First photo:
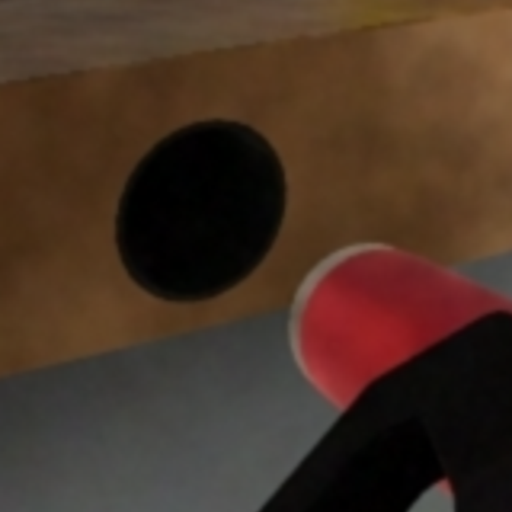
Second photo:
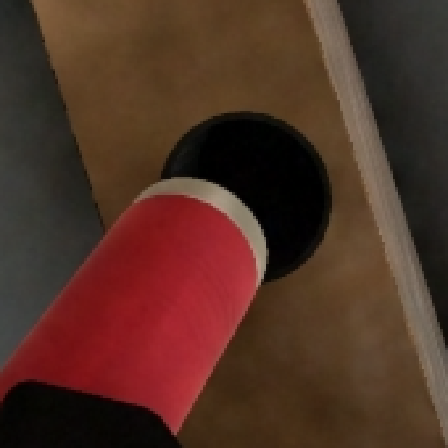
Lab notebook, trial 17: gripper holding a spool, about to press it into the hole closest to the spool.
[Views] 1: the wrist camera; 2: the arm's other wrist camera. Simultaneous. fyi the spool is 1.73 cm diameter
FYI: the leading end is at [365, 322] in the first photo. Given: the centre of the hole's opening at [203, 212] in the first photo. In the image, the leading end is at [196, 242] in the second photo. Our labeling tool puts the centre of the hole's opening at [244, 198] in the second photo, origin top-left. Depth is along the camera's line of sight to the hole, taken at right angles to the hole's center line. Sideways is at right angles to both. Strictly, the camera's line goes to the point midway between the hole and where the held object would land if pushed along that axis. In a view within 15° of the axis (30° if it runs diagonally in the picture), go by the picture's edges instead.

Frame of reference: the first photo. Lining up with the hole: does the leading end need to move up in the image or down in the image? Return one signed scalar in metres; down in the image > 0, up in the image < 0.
0.001

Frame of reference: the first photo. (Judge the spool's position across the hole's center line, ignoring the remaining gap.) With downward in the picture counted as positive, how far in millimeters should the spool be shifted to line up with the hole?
+1 mm

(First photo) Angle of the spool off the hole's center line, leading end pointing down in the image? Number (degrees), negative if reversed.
1

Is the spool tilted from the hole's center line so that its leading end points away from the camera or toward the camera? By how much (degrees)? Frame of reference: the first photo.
21 deg away

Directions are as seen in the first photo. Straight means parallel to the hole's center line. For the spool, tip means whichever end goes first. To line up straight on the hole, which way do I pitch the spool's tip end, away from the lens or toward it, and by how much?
Toward the lens, 21°
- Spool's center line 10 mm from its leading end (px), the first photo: [397, 342]
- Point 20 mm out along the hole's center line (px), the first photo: [288, 274]
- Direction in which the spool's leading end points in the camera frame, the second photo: [0.32, -0.39, 0.86]
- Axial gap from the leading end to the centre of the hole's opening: 0.035 m
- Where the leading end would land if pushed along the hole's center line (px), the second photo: [240, 196]
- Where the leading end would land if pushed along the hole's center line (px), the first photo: [206, 208]
